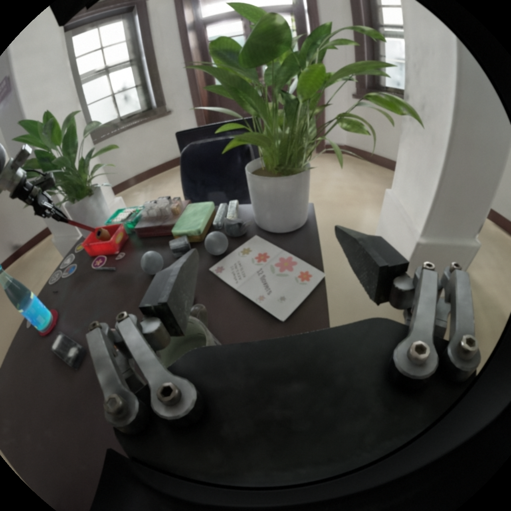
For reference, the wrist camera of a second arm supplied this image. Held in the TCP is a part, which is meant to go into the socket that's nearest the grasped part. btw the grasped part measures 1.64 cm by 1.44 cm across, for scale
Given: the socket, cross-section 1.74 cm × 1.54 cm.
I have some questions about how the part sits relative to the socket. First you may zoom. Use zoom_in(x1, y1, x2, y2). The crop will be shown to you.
zoom_in(30, 190, 130, 290)
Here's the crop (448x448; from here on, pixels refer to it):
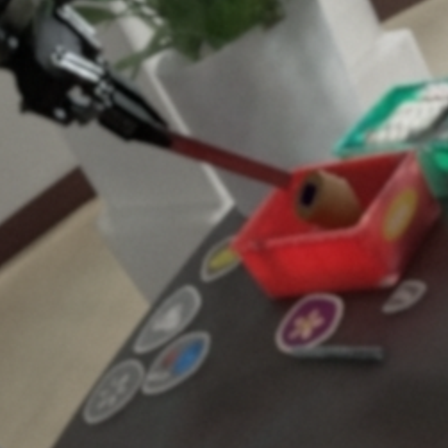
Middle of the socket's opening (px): (308, 194)
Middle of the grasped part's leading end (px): (287, 180)
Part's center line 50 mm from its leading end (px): (230, 161)
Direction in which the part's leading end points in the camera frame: [0.34, 0.19, 0.92]
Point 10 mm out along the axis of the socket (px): (298, 190)
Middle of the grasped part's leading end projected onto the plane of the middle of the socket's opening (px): (307, 188)
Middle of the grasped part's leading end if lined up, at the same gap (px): (287, 186)

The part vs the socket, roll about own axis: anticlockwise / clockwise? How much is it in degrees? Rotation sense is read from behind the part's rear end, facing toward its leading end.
Hard to tell from this view: somewhere between 13 degrees clockwise and 23 degrees anticlockwise. A closer look or another angle would help.

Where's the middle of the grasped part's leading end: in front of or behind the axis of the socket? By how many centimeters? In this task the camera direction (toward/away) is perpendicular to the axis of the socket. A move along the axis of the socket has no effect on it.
Hard to tell from this view: somewhere between 0.5 cm in front and 0.7 cm behind. A closer look or another angle would help.

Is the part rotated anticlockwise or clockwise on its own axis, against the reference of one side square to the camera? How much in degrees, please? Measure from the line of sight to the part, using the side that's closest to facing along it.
Unclear from this view: somewhere between 24 degrees clockwise and 12 degrees anticlockwise. I'd look again from closer, or from another side.

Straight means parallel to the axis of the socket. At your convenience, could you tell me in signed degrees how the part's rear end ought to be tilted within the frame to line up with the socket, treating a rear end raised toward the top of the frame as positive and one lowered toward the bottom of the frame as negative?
+3°

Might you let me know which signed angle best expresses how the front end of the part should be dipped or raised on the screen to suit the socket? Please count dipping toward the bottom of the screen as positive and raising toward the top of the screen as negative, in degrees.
+3°

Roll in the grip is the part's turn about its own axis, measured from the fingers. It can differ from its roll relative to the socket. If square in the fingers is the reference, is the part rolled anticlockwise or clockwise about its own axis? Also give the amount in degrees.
Hard to tell from this view: somewhere between 12 degrees anticlockwise and 48 degrees anticlockwise. I'd look again from closer, or from another side.
